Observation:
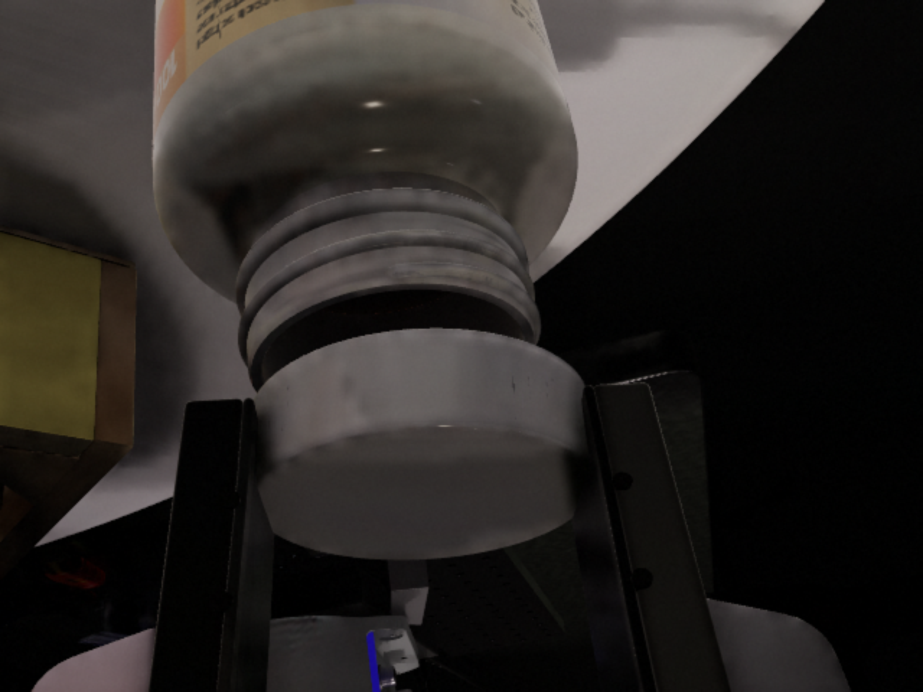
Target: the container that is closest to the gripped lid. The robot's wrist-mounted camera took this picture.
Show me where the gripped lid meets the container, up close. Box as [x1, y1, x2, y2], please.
[100, 140, 640, 680]
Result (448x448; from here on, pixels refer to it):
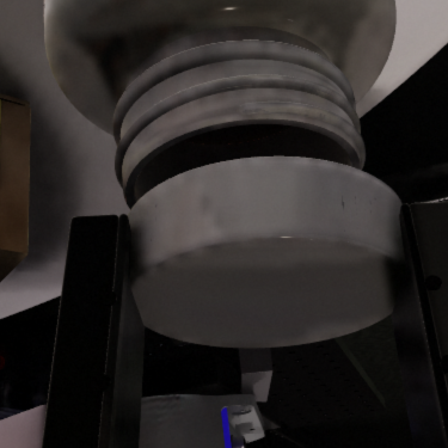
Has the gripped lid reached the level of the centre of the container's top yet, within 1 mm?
no
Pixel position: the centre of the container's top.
[245, 185]
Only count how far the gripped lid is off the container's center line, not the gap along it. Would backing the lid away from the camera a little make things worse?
Yes
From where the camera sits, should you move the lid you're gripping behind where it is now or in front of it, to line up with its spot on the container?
In front
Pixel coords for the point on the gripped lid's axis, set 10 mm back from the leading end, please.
[269, 292]
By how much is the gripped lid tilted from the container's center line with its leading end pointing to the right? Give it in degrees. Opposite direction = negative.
4.7
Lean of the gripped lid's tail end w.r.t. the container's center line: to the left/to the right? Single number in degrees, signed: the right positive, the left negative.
-4.7
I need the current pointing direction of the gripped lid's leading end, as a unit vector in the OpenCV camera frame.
[-0.07, -0.86, 0.51]
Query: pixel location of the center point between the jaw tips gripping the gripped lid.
[266, 247]
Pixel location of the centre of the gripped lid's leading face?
[266, 228]
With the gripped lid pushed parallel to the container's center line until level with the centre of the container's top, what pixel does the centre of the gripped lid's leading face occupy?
[260, 191]
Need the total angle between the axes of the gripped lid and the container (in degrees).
4.7°
